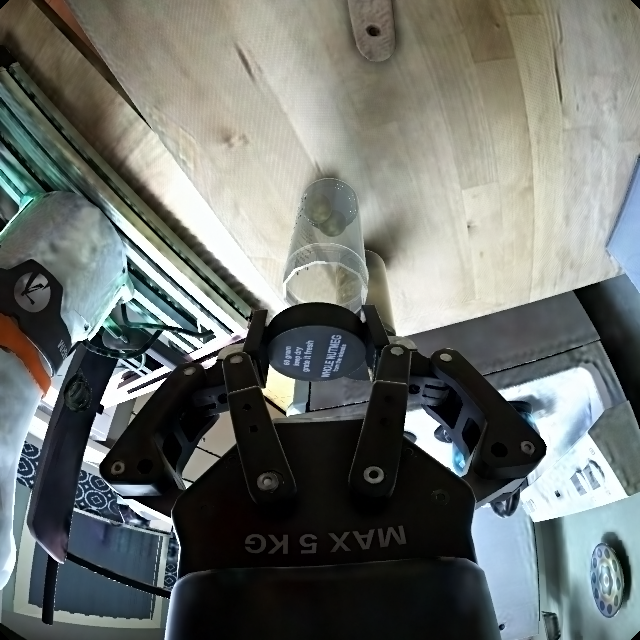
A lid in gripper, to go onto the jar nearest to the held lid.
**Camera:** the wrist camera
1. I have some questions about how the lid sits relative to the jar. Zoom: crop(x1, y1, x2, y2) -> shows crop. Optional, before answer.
crop(220, 240, 390, 410)
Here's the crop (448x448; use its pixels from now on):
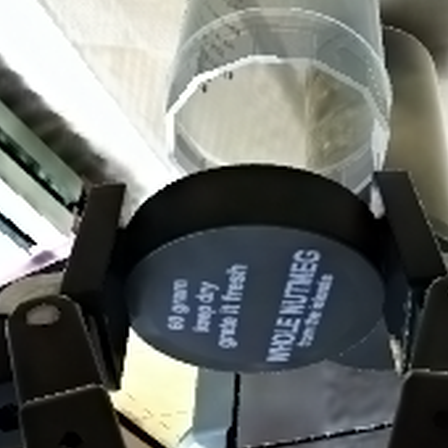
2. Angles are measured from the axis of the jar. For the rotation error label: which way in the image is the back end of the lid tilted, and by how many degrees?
Right, 4°
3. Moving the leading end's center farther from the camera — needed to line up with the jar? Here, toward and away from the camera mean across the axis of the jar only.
no
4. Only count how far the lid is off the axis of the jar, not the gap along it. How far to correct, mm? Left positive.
-3.6 mm
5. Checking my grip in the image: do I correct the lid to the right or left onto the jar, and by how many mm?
Right, 3.6 mm
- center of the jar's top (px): (277,144)
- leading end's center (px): (253,252)
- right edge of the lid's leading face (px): (382,251)
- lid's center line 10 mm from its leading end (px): (254,294)
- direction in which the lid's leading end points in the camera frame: [-0.03, -0.76, 0.65]
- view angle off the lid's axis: 53°
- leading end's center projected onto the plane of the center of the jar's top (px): (257,190)
